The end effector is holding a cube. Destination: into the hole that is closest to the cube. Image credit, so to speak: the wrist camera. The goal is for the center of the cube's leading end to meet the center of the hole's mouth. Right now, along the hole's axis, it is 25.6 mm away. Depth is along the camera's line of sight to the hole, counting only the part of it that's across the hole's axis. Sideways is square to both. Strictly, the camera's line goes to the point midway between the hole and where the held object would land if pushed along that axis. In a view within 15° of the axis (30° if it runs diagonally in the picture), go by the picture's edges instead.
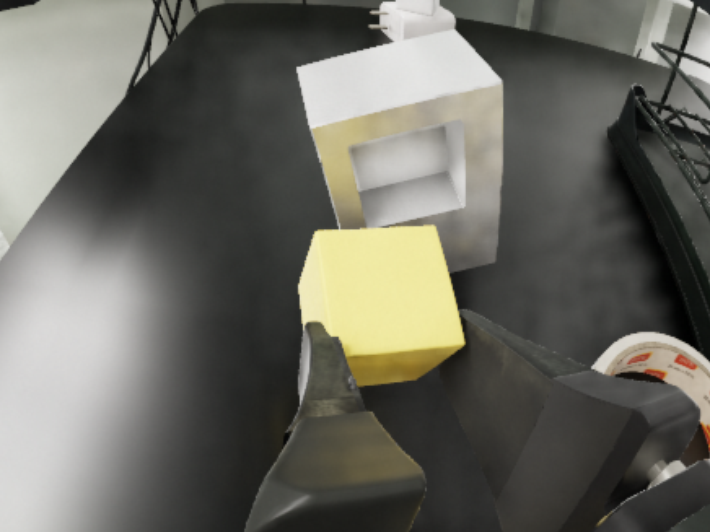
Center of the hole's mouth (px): (412, 178)
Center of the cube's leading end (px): (362, 256)
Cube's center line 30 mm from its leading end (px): (380, 356)
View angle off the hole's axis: 42°
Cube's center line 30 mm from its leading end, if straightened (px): (379, 344)
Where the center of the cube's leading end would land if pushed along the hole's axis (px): (349, 199)
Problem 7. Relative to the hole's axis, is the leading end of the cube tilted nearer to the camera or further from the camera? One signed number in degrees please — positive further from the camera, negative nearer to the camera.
-15
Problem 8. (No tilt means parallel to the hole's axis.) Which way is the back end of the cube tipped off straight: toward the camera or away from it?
The back end is tipped away from the camera.
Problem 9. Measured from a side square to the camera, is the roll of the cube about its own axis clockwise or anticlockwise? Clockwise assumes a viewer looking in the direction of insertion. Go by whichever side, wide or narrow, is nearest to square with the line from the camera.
Clockwise
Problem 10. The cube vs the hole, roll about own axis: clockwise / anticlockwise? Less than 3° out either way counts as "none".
Clockwise
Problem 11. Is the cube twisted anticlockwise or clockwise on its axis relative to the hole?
Clockwise
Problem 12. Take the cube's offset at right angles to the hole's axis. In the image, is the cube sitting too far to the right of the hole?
No
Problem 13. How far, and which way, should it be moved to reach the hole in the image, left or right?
21.9 mm right
